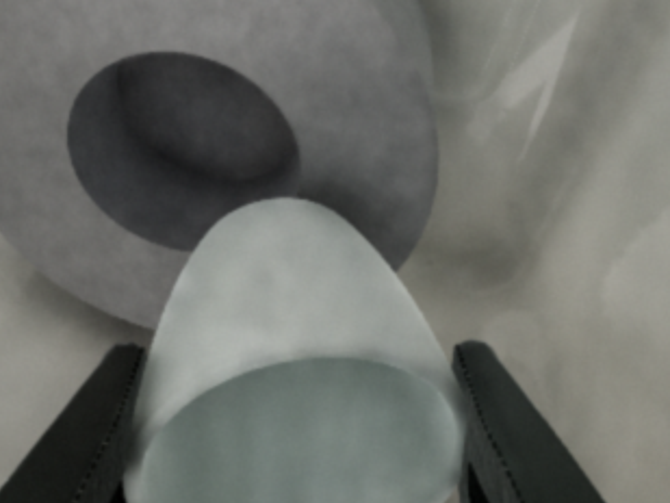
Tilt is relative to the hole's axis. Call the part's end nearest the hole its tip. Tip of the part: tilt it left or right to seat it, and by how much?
Right by 14°
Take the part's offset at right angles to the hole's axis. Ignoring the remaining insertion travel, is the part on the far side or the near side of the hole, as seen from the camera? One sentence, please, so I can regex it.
It is on the far side.
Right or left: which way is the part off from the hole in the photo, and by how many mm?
Right, 21.5 mm
